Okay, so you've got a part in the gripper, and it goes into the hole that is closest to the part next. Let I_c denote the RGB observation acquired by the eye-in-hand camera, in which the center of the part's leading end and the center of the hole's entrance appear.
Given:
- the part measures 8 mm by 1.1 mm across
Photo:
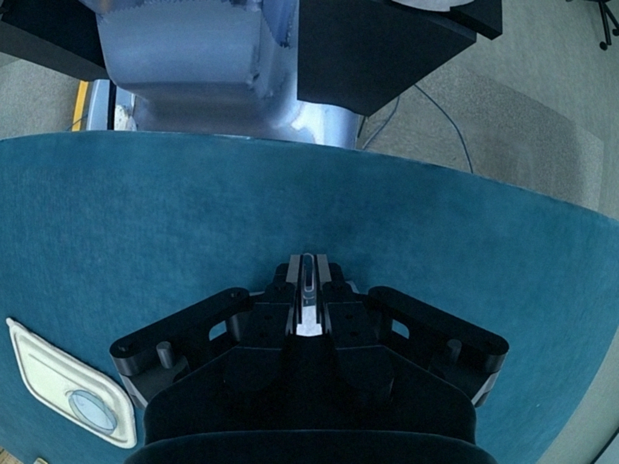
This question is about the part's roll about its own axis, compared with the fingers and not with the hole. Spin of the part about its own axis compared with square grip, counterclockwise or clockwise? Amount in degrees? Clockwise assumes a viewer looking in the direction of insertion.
Can't tell exactly from this view: probably between 7.0 deg clockwise and 27.0 deg counterclockwise. I'd look again from closer, or from another side.

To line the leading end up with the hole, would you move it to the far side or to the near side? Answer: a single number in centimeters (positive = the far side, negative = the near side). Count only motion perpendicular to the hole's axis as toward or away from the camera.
0.22

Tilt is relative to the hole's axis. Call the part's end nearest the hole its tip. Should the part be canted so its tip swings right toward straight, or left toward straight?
Right

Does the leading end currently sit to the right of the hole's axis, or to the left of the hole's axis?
Right

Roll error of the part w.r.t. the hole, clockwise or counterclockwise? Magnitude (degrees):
Unclear from this view: probably between 1.0 deg clockwise and 34.0 deg counterclockwise. A closer look or another angle would help.
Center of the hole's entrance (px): (296, 303)
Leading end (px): (309, 299)
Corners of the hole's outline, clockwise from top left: (285, 302), (307, 299), (307, 304), (285, 306)
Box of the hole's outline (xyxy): [285, 299, 307, 306]
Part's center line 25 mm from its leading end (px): (308, 258)
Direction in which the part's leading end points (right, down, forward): [0.01, 0.98, 0.18]
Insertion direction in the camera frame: [0.11, 0.97, 0.20]
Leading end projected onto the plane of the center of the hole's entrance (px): (309, 303)
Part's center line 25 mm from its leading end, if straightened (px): (303, 259)
